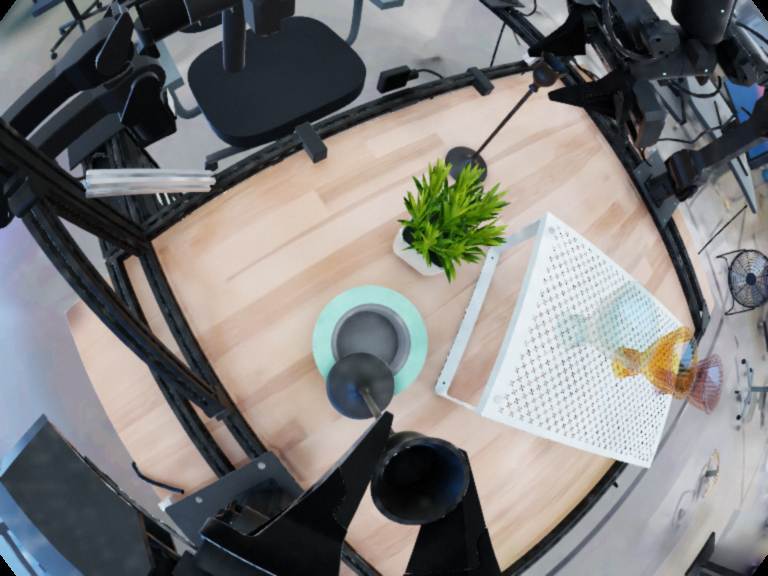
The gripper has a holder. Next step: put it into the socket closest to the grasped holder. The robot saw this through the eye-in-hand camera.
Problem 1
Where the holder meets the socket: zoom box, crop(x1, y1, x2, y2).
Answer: crop(260, 280, 530, 550)
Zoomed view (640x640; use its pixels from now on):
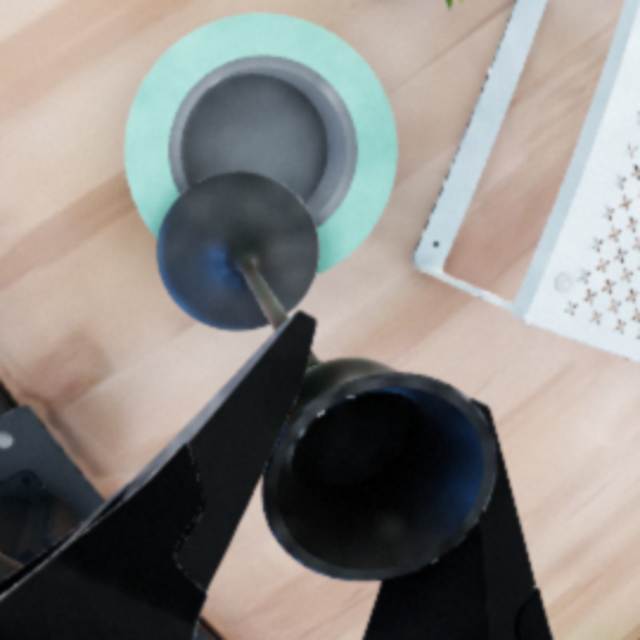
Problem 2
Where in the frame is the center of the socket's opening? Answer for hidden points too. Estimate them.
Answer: (264, 150)
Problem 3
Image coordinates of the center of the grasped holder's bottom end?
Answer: (238, 251)
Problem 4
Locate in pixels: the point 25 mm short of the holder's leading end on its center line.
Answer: (243, 260)
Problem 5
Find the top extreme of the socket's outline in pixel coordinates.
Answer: (264, 67)
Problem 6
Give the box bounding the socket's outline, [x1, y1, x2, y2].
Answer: [181, 67, 345, 233]
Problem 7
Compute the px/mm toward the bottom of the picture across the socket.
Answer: 2.3
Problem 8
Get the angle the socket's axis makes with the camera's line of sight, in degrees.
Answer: 9
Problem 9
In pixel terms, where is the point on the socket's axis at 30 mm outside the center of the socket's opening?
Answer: (275, 152)
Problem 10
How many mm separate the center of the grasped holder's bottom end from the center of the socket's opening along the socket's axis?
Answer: Hard to tell from nearly end-on: probably 0 to 30 mm. A look from the side would settle it.
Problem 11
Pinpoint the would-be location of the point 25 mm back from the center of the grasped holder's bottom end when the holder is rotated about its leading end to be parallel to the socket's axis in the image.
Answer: (245, 260)
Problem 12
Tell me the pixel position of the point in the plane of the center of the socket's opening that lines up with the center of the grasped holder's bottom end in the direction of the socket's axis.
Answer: (237, 250)
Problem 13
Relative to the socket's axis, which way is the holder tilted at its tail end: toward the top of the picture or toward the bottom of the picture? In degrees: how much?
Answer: 0°
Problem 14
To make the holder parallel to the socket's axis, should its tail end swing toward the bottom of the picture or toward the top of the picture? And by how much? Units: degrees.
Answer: 0°
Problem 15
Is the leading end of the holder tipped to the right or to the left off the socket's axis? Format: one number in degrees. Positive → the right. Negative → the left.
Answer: 2
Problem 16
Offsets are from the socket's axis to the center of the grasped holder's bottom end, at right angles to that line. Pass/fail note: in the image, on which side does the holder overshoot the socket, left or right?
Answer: Left
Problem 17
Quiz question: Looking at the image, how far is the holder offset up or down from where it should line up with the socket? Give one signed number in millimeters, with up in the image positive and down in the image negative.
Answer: -43.3 mm
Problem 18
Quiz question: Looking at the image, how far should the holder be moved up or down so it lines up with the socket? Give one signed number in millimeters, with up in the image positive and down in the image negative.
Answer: +43.3 mm
